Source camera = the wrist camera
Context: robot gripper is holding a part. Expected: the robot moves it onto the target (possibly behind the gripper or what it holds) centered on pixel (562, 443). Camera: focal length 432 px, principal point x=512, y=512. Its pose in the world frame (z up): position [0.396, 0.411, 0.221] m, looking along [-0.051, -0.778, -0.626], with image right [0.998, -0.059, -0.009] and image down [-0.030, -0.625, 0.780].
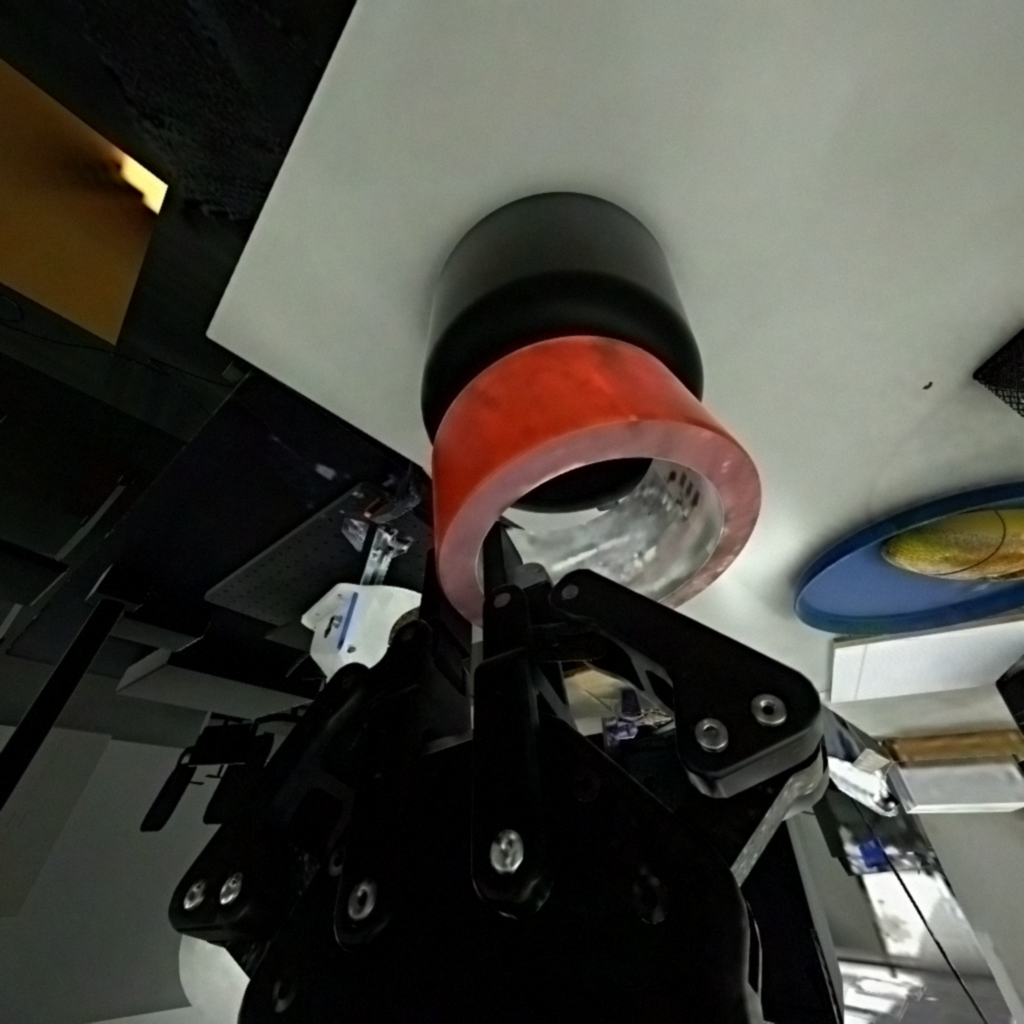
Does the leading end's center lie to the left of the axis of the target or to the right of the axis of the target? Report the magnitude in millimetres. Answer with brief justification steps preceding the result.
Leading end at x=561, y=462, target at x=562, y=443
Gap along the axis ≈ 12.5 mm
Pushed straight on, it lands at x=559, y=440
Its miss has a component of 2.7 px left
Scale that way ≈ 2.48 px/mm
Offset = 2.7 / 2.48 = 1.1 mm
Final answer: left, 1.1 mm

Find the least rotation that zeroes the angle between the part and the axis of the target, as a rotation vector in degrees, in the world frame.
[6, -10, 0]

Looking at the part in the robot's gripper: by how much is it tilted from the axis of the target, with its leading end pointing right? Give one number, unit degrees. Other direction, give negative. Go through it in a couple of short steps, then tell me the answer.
Leading end at x=561, y=462
30 mm back along its center line: x=583, y=516
If it were straight, that would be at x=567, y=524
The difference has a component of 16.9 px right
At about 2.96 px/mm, that's 16.9 / 2.96 = 5.7 mm
Its back end leans asin(5.7 / 30) = 11° that way, so its leading end points left
Final answer: -11

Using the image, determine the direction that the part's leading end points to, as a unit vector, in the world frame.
[-0.18, -0.11, -0.98]

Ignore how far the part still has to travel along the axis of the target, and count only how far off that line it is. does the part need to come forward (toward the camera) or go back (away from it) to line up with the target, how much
back, 1.6 mm

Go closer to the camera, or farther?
Farther.

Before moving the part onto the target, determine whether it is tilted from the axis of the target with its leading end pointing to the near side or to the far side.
far side

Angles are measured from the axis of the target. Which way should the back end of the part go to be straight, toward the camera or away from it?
Away from the camera, by 6°.

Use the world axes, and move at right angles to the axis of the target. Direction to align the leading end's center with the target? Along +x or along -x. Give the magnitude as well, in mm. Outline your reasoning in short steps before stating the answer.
Move right ≈ 1.1 mm, along [1.00, 0.10, 0.00]
Move to the far side ≈ 1.6 mm, along [0.10, -1.00, 0.00]
x: 1.1 × 1.0 + 1.6 × 0.1 = 1.3 mm
Final answer: +x, 1.3 mm

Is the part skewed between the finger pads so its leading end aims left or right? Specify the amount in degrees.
right, 1°

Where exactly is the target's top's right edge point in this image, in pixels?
x=666, y=431

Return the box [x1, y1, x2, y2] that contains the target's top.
[463, 352, 666, 506]

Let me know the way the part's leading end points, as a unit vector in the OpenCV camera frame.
[-0.16, -0.69, 0.71]

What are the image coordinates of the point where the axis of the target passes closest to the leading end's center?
x=564, y=465

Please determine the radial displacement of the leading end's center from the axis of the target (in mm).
2.0 mm
